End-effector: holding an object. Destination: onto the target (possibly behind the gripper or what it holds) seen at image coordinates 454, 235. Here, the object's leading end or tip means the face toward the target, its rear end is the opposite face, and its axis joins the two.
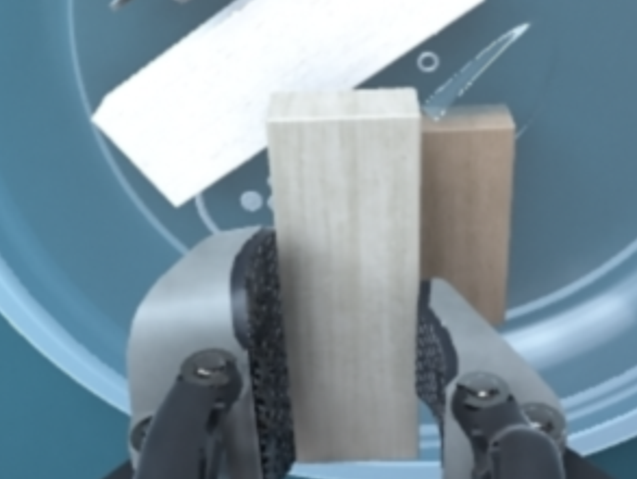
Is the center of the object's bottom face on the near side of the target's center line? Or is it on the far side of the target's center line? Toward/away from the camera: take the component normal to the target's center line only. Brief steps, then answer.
Leading end at (350, 273), target at (454, 235)
Gap along the axis ≈ 21.2 mm
Pushed straight on, it lands at (350, 226)
Its miss has a component of 22.1 px to the near side
Scale that way ≈ 3.35 px/mm
Offset = 22.1 / 3.35 = 6.6 mm
=> Near side
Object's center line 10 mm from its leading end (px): (351, 298)
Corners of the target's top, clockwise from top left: (394, 130), (518, 125), (506, 327), (398, 332)
